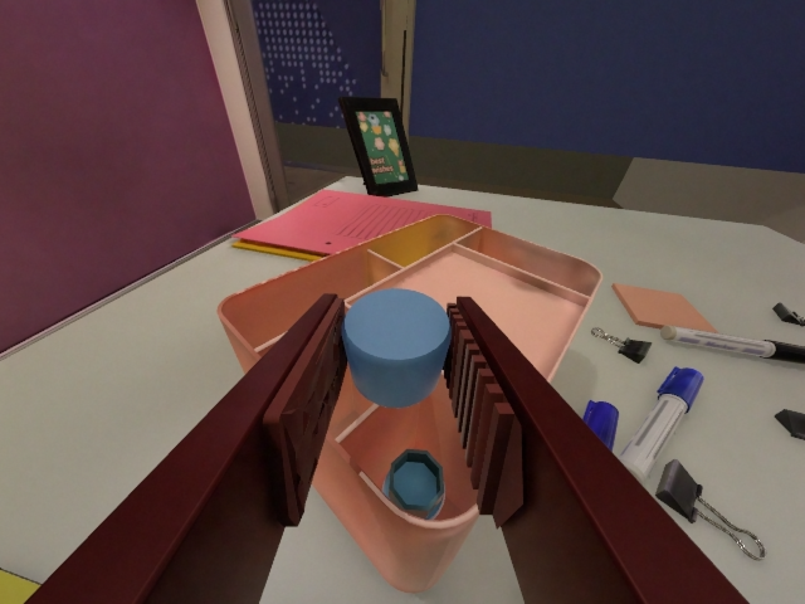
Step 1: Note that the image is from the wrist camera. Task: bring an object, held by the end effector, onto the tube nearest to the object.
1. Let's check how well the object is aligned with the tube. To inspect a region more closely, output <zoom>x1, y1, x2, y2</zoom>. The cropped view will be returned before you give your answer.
<zoom>260, 250, 540, 530</zoom>
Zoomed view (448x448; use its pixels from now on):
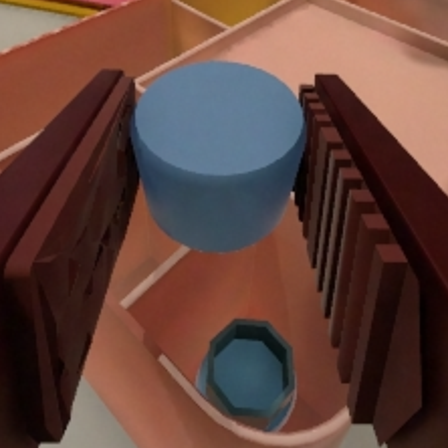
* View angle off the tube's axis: 20°
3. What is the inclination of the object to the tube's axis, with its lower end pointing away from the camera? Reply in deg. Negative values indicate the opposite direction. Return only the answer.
1
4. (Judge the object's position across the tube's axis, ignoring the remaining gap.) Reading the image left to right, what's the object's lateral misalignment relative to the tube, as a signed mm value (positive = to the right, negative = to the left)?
-11.3 mm
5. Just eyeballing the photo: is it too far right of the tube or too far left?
It's too far left.
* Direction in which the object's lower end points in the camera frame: [-0.03, 0.78, 0.62]
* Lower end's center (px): (217, 193)
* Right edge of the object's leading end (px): (286, 202)
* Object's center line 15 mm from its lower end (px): (218, 136)
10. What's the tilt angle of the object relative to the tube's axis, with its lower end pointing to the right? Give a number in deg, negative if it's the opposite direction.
1
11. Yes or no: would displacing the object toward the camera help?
Yes
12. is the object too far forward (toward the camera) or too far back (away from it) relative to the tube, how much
too far back, 11.1 mm
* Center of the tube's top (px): (251, 364)
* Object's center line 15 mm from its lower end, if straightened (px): (221, 135)
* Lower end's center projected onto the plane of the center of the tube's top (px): (210, 306)
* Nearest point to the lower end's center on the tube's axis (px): (274, 257)
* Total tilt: 2°
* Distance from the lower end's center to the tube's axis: 15.8 mm
